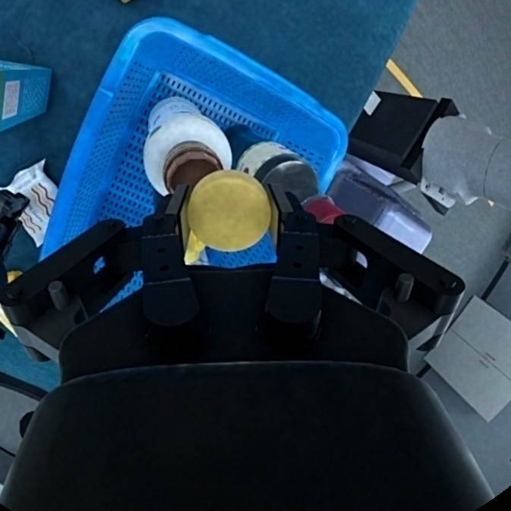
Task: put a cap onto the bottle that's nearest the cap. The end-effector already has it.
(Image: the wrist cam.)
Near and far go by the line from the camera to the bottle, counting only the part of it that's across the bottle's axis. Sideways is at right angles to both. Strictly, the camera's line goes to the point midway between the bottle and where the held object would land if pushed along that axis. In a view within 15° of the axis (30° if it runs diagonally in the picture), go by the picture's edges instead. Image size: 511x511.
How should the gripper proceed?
Swing the cap's rear end 12° to the right and 5° further from the camera, pivoting on its leading end. Shift the cap 11 mm to the left and 7 mm nearer to the camera. Then guide it straight on.

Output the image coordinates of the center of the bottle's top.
(196, 184)

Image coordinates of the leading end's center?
(229, 205)

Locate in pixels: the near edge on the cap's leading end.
(214, 171)

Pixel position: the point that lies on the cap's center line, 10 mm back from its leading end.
(229, 214)

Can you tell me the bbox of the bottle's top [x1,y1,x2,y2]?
[167, 156, 225, 210]

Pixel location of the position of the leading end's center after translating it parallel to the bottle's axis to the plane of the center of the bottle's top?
(218, 186)

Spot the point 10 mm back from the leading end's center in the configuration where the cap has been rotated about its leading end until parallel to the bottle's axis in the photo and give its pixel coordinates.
(233, 214)

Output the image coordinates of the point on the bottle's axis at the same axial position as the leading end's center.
(204, 203)
